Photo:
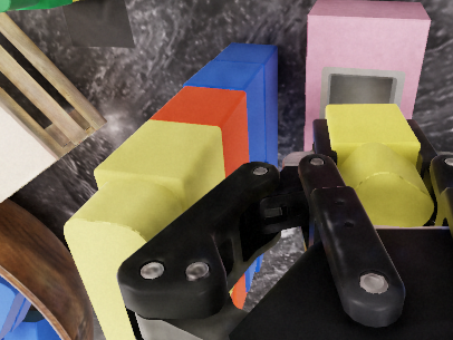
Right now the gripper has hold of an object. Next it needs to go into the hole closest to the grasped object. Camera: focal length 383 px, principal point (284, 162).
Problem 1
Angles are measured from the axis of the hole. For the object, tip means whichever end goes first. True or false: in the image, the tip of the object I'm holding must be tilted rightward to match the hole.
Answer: True

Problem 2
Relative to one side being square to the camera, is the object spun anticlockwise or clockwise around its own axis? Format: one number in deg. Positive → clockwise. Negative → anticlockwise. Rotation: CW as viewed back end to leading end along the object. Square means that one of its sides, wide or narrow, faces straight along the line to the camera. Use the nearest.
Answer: 19

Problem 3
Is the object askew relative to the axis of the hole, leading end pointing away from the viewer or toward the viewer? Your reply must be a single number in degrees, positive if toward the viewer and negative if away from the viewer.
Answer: -2

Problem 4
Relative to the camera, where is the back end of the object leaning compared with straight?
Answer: Toward the camera

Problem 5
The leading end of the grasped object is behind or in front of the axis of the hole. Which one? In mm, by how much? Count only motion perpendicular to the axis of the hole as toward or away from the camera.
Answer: in front, 1.9 mm

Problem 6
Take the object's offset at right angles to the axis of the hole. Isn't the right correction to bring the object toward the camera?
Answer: No

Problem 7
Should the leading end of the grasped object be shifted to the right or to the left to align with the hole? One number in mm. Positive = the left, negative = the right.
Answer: 0.8

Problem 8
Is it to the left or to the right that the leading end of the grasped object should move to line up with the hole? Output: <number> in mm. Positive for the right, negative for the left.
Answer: -0.8

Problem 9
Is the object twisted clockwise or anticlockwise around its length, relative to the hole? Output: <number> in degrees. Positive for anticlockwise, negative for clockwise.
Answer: 2

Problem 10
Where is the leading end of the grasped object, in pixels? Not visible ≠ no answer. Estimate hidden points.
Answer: (359, 136)

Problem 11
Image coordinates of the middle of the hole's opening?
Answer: (359, 106)

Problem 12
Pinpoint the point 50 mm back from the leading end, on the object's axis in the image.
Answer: (379, 199)

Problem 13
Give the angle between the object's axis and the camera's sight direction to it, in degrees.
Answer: 28 degrees

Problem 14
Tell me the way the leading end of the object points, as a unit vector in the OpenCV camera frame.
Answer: [0.03, -0.50, 0.86]

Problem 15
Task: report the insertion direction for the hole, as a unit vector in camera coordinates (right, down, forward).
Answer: [0.19, -0.53, 0.83]

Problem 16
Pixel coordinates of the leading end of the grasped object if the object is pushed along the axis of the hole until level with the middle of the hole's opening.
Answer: (360, 103)

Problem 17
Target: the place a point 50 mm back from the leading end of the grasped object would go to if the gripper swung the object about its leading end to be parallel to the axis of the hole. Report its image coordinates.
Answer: (355, 202)

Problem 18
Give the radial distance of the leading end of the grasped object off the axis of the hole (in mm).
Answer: 2.1 mm
